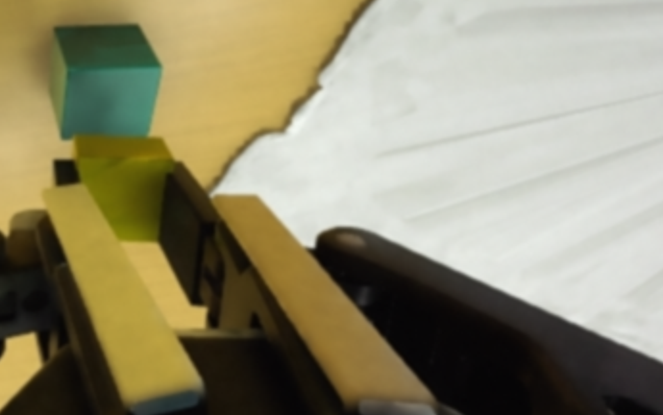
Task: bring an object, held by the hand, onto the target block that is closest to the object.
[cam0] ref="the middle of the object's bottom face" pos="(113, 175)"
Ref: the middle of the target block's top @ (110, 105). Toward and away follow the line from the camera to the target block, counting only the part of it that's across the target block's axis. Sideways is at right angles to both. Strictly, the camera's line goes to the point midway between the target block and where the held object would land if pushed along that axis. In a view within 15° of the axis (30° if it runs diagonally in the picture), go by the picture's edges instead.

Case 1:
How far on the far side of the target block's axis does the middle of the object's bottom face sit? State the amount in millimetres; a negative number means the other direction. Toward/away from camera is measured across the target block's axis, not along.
8.6
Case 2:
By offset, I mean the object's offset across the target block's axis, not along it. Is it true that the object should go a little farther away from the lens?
No
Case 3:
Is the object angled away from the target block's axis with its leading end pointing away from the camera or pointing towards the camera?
away
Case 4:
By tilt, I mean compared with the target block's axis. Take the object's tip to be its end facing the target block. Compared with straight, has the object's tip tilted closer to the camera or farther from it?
Farther from the camera.
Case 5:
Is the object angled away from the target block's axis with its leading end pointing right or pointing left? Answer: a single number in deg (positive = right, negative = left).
0
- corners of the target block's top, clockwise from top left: (67, 69), (164, 66), (149, 137), (60, 141)
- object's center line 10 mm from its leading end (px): (119, 192)
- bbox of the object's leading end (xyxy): [67, 133, 163, 215]
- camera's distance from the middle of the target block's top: 18.7 cm
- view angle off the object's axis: 29°
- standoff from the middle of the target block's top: 20.6 mm
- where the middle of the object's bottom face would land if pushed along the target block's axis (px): (98, 131)
